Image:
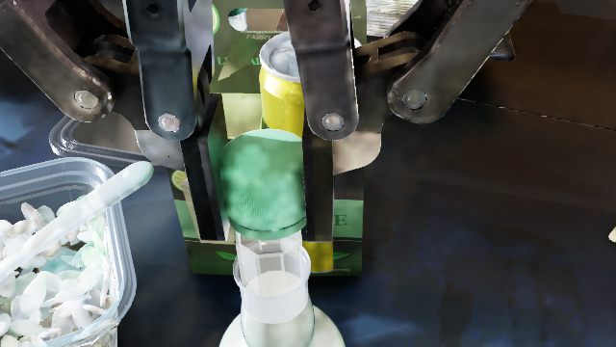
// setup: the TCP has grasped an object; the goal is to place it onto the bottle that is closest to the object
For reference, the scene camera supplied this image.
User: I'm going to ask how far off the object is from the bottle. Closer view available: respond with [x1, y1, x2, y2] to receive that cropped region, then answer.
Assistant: [160, 70, 360, 270]
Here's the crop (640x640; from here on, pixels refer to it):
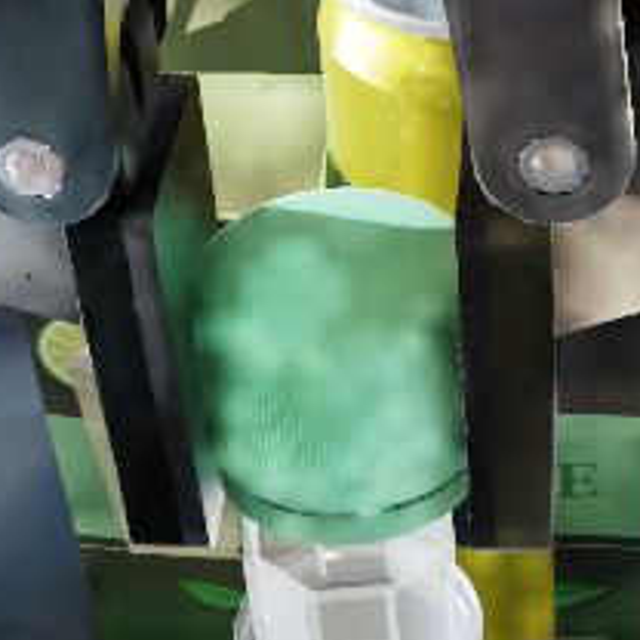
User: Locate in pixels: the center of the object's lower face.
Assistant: (353, 450)
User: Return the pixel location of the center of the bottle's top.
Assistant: (347, 521)
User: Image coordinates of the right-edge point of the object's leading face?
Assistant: (488, 436)
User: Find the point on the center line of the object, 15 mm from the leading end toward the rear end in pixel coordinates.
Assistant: (340, 319)
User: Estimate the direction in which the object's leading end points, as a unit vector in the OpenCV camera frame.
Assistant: [0.03, 0.79, 0.61]
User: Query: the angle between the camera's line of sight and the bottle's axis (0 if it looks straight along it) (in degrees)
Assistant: 44
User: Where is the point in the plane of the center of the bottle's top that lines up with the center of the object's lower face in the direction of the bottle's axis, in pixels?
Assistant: (357, 498)
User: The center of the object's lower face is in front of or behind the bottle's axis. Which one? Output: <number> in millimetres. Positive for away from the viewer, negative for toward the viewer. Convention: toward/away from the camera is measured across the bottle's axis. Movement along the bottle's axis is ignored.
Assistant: 2.8
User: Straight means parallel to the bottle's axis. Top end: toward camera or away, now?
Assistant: away
